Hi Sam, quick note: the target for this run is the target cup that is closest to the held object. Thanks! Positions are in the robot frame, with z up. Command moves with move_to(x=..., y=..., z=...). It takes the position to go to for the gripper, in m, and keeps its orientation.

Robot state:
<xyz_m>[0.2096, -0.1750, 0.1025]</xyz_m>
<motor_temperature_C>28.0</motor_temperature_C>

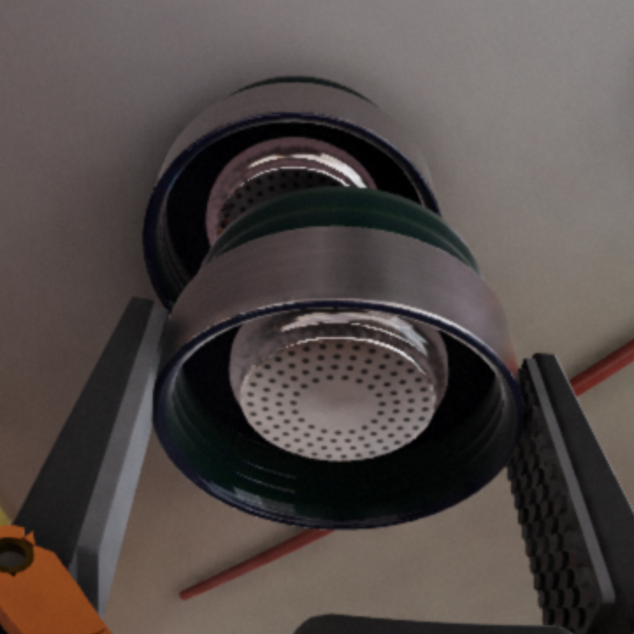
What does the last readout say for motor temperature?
28.0 C

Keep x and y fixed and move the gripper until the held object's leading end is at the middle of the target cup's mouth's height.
move_to(x=0.2096, y=-0.1750, z=0.0888)
